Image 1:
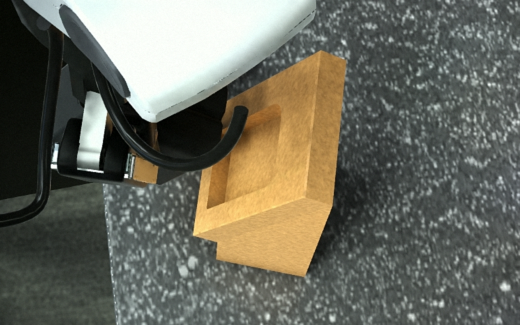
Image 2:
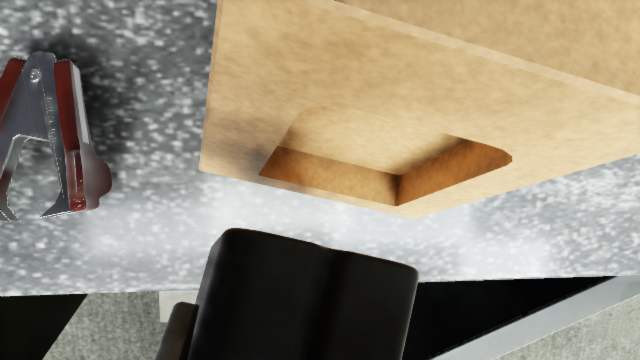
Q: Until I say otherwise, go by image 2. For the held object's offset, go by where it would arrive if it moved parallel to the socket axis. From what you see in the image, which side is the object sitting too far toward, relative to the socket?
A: The left
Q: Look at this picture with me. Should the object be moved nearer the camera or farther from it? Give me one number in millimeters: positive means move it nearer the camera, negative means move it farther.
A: +11.4 mm
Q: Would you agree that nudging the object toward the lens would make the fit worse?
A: No
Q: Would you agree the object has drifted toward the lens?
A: No
